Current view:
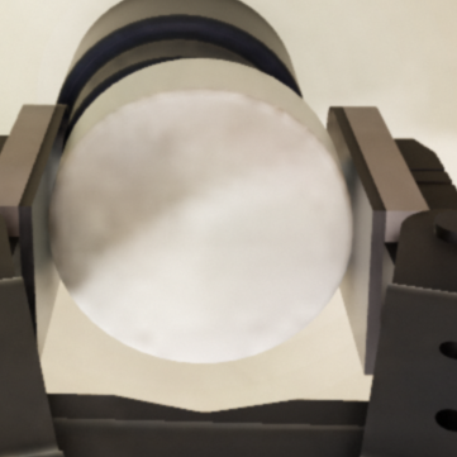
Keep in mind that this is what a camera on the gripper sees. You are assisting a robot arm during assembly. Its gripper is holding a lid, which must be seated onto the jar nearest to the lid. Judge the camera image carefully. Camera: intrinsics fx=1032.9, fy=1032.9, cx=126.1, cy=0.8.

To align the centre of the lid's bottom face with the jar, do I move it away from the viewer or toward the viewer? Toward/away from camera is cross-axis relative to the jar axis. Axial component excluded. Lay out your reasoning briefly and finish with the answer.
Leading end at [198, 190], jar at [178, 174]
Gap along the axis ≈ 1.9 mm
Pushed straight on, it lands at [198, 184]
Its miss has a component of 9.1 px away from the viewer
Scale that way ≈ 6.36 px/mm
Offset = 9.1 / 6.36 = 1.4 mm
Final answer: toward
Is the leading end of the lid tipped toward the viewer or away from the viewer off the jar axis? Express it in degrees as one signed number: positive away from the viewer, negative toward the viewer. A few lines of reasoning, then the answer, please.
Leading end at [198, 190]
10 mm back along its center line: [199, 223]
If it were straight, that would be at [199, 224]
The difference has a component of 0.3 px toward the viewer
At about 6.79 px/mm, that's 0.3 / 6.79 = 0.0 mm
Its back end leans asin(0.0 / 10) = 0° that way
Final answer: 0
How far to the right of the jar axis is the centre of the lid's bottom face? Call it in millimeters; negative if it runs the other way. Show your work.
Leading end at [198, 190], jar at [178, 174]
Gap along the axis ≈ 1.9 mm
Pushed straight on, it lands at [198, 184]
Its miss has a component of 20.2 px to the right
Scale that way ≈ 6.98 px/mm
Offset = 20.2 / 6.98 = 2.9 mm
Final answer: 2.9
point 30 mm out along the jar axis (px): [175, 288]
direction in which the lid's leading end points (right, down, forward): [0.06, -0.27, 0.96]
